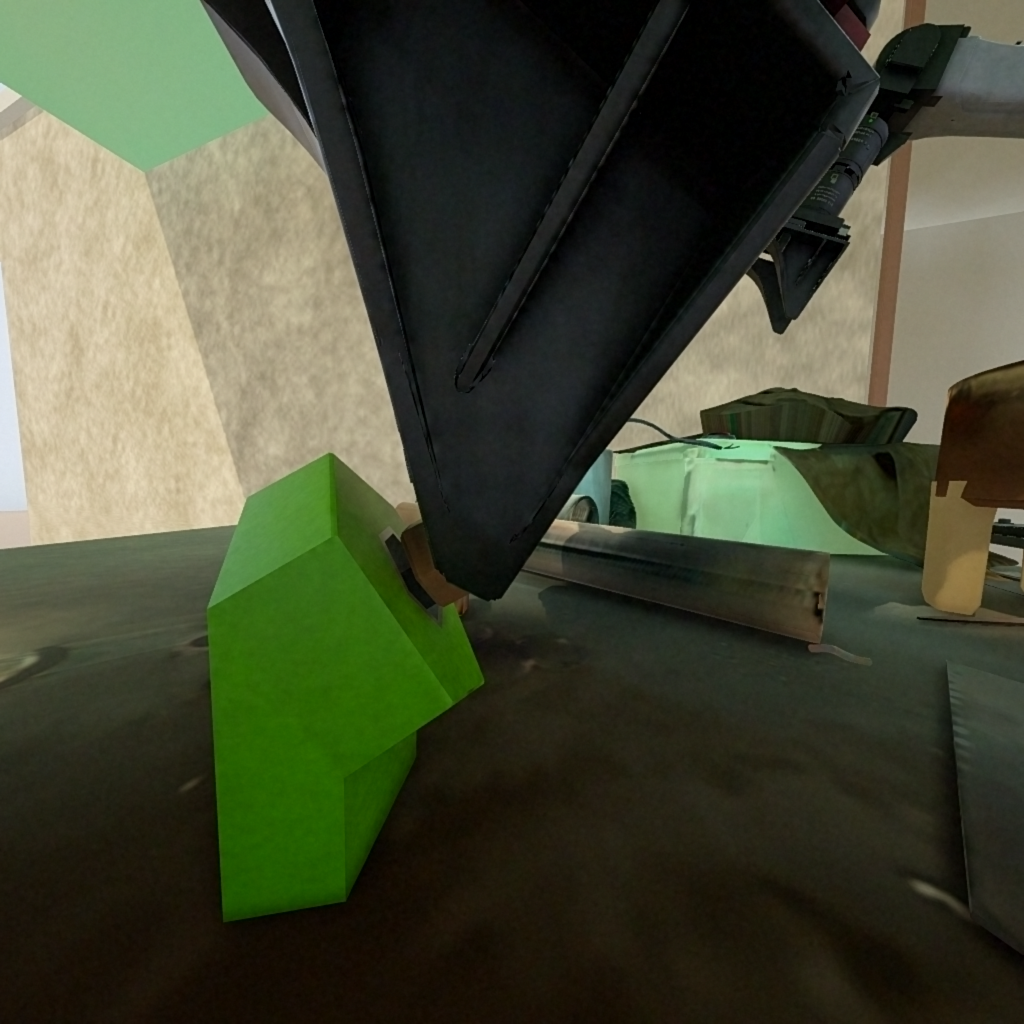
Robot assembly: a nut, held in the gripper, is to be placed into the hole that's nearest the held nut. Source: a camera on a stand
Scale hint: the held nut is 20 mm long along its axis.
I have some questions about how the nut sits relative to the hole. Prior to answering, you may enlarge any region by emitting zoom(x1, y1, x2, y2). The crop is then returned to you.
zoom(310, 480, 500, 670)
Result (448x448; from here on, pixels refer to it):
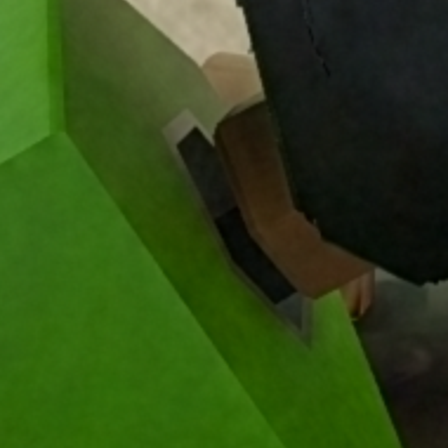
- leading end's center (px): (263, 203)

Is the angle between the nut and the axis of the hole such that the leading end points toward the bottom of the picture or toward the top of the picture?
up
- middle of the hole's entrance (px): (245, 223)
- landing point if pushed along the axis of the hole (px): (237, 218)
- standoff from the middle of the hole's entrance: 2 mm

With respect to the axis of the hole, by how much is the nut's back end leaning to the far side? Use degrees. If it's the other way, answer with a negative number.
-3

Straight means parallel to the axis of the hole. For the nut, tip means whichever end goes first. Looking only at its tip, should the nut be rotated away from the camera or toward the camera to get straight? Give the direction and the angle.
Toward the camera, 3°
